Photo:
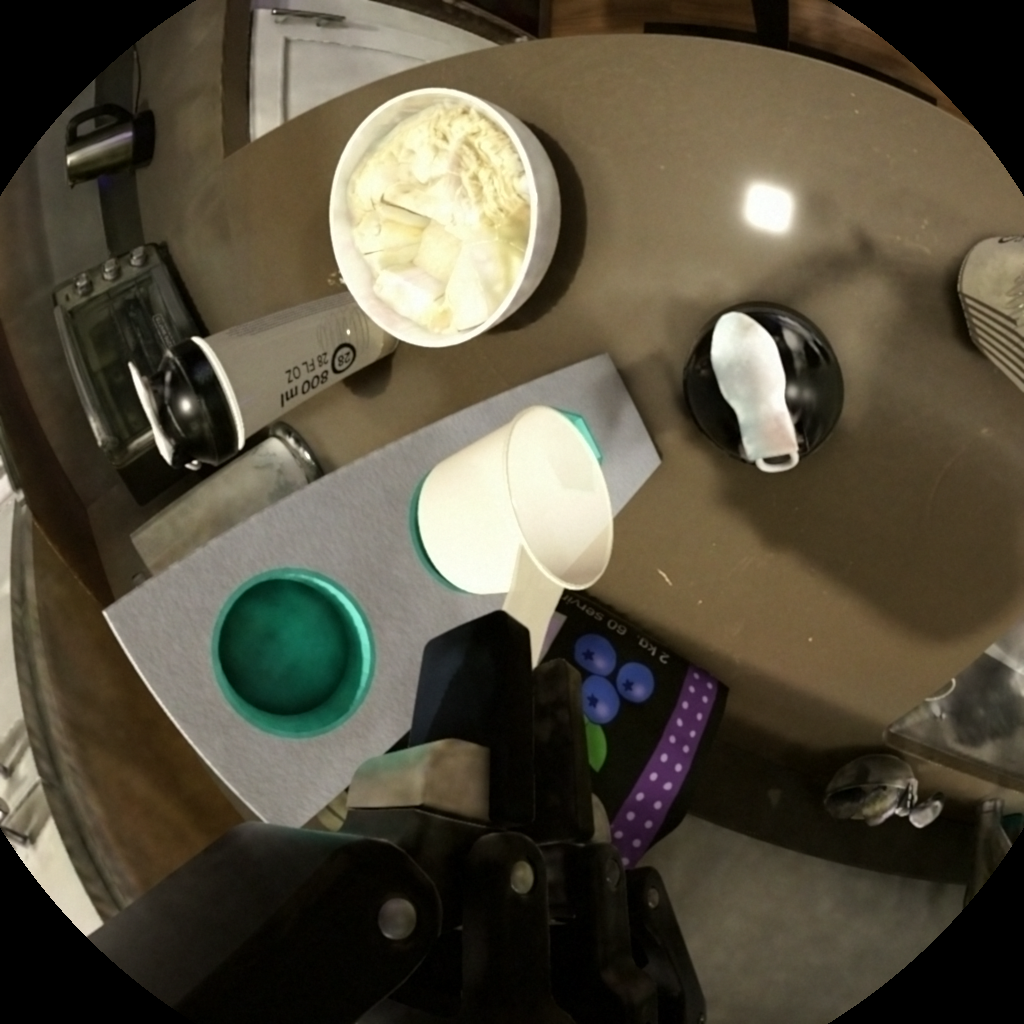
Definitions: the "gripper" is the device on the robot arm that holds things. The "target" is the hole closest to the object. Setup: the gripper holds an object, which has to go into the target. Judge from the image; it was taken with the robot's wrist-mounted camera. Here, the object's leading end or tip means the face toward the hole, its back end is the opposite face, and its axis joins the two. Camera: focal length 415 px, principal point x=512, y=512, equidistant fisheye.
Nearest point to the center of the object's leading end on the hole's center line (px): x=502, y=515
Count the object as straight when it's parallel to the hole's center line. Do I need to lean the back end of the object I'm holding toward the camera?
Yes.
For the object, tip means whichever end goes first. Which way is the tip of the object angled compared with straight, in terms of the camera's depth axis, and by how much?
Toward the camera, 9°
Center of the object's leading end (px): x=471, y=524
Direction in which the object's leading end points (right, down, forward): [-0.75, 0.23, 0.62]
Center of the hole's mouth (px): x=470, y=525
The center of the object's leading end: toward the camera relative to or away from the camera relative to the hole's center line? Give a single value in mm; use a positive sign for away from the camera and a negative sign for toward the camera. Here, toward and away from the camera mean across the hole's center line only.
-13.5
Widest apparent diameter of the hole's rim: 126 px
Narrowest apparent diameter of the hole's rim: 100 px
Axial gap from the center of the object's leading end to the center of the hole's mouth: 18.9 mm
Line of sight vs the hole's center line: 37°
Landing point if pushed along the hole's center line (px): x=441, y=534
